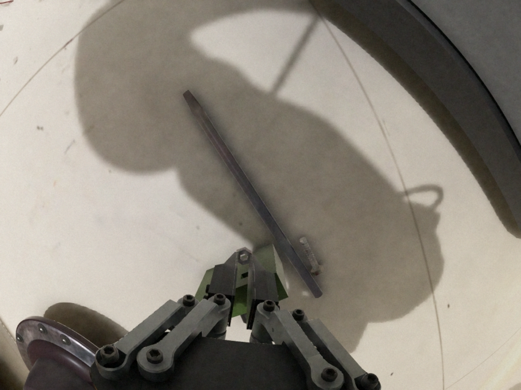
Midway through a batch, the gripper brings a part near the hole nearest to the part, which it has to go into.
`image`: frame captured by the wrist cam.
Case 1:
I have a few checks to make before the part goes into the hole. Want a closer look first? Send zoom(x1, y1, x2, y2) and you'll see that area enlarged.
zoom(210, 220, 310, 320)
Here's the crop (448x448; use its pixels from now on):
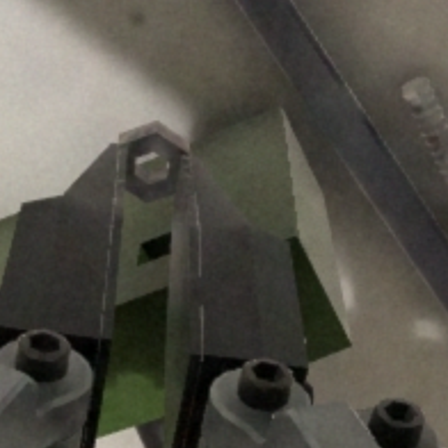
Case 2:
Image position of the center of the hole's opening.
(187, 235)
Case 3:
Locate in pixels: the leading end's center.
(165, 190)
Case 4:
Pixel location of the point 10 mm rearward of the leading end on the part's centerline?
(139, 136)
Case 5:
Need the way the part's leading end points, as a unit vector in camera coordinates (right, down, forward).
[0.37, 0.89, 0.25]
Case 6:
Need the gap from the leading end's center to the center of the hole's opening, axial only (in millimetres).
7.3 mm
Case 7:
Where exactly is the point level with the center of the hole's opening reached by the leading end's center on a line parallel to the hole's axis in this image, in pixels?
(186, 229)
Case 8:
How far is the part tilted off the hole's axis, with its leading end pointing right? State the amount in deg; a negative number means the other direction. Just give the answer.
-0.9
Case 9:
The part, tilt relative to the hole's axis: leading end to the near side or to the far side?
Far side
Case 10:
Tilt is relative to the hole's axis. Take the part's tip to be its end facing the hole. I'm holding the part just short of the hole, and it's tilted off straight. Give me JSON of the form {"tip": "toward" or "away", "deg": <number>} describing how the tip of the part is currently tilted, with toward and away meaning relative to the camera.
{"tip": "away", "deg": 6.8}
